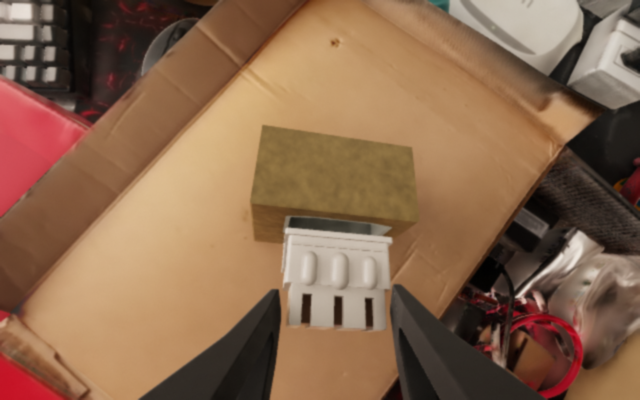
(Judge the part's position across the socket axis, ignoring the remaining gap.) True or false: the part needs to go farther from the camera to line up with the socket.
True
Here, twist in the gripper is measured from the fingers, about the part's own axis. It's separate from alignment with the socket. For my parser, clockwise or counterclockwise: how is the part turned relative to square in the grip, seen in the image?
clockwise
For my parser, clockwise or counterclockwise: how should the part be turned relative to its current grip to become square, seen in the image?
counterclockwise
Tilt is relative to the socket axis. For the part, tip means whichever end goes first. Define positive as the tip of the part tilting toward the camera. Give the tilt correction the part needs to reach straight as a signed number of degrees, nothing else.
2
